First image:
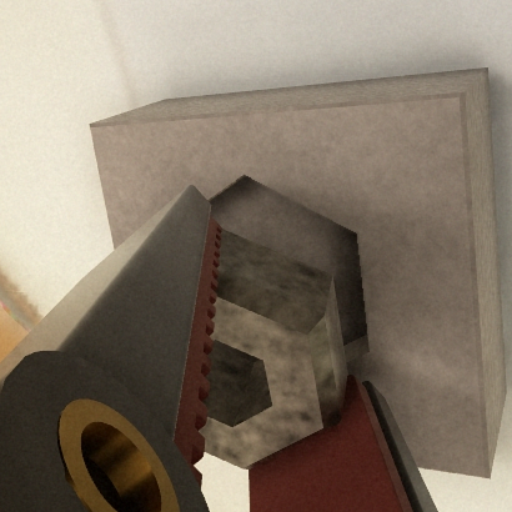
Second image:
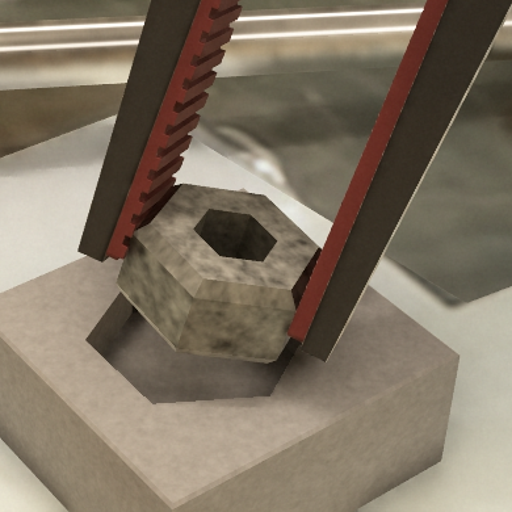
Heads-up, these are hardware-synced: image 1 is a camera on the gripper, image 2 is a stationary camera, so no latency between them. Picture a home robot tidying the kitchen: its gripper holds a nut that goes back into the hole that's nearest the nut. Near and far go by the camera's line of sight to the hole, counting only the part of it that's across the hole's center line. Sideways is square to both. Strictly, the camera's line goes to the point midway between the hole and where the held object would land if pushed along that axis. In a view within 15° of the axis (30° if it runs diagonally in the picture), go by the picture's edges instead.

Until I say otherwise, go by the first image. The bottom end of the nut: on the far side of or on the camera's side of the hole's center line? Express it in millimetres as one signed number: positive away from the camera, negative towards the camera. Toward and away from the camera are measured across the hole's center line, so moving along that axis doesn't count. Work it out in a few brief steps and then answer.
The first image: leading end at [245, 323], hole at [260, 289]
The second image: leading end at [210, 304], hole at [198, 332]
Let g be the gap along the axis, d the offset away from the first image's camera, and s the offset to the right in the first image
s ≈ 2.0 mm
In the first image it looks 5.4 mm out along the axis: 0.56 g + 0.83 d - 0.01 s = 5.4
In the second image it looks 5.1 mm out along the axis: 0.76 g - 0.65 d - 0.09 s = 5.1
Solving: g = 7.9 mm, d = 1.2 mm
Answer: 1.2

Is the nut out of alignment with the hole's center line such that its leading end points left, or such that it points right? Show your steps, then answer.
Leading end at [245, 323]
10 mm back along its center line: [231, 360]
If it were straight, that would be at [217, 352]
The difference has a component of 15.4 px right
At about 6.94 px/mm, that's 15.4 / 6.94 = 2.2 mm
Its back end leans asin(2.2 / 10) = 13° that way, so its leading end points left
Answer: left

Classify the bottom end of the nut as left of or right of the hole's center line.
right
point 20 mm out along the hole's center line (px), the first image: [205, 344]
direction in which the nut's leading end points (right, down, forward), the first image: [0.23, -0.39, 0.89]
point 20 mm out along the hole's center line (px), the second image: [203, 244]
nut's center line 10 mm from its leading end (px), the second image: [226, 260]
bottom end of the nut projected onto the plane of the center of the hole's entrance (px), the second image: [208, 338]
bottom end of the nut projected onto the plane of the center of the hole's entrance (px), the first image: [265, 302]
